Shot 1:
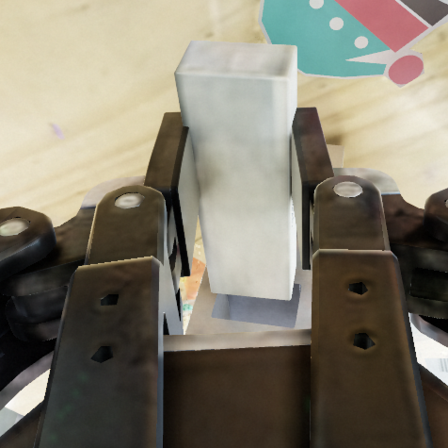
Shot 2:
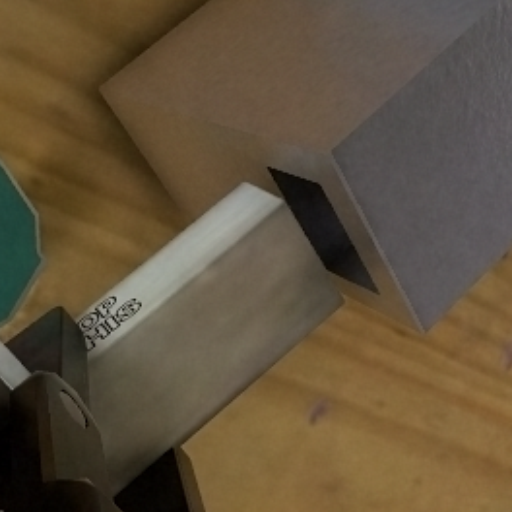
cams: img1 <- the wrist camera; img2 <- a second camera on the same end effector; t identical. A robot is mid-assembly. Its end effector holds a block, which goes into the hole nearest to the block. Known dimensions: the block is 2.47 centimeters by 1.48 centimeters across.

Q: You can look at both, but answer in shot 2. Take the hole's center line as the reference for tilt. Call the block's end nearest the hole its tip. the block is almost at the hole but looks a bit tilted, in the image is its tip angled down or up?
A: its tip is angled down.
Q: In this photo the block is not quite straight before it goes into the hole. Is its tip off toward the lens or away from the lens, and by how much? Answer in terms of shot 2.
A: Toward the lens, 3.7°
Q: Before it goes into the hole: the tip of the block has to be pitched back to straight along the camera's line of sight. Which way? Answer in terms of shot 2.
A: Away from the lens
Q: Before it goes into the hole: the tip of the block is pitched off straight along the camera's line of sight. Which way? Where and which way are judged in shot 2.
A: Toward the lens
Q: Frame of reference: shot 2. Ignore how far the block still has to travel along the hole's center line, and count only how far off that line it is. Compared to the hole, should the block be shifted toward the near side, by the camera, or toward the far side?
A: Toward the near side, 6 mm.
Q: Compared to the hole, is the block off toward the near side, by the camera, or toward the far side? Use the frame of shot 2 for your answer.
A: Toward the far side, 6 mm.
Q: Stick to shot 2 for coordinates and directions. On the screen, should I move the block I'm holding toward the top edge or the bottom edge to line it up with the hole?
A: bottom
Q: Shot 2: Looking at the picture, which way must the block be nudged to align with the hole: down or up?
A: Down
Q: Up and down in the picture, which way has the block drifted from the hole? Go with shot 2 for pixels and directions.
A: Up
